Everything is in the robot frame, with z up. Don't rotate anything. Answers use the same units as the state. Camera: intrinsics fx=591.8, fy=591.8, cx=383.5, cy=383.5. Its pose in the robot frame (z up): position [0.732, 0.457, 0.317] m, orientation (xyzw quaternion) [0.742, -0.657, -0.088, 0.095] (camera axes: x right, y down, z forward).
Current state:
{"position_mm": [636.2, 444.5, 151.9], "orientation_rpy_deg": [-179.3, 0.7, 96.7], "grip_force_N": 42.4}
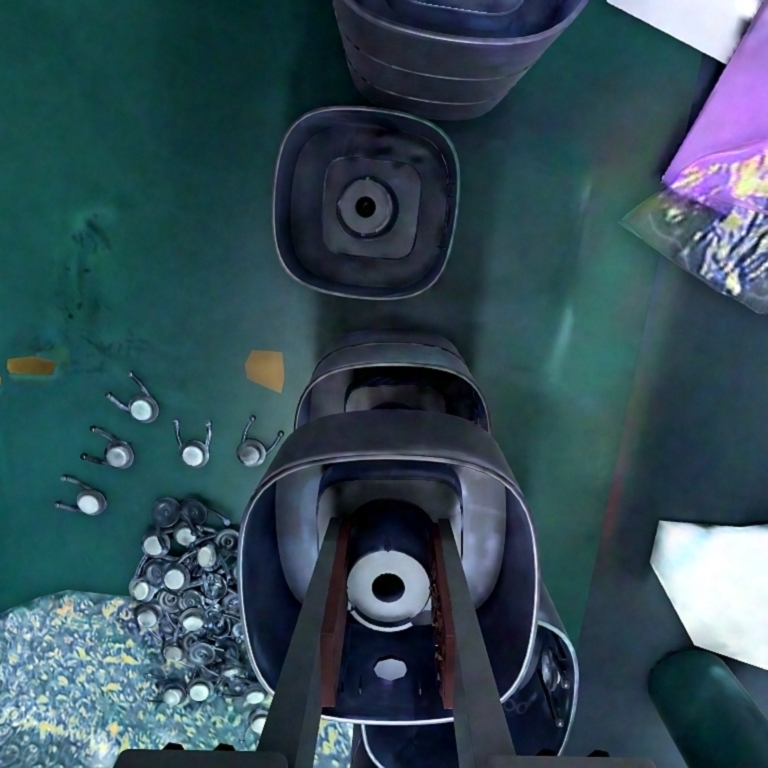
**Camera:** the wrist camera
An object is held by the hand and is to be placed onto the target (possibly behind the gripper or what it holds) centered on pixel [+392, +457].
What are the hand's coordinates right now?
[636.2, 444.5, 151.9]
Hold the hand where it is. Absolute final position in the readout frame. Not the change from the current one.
[636.2, 444.5, 151.9]
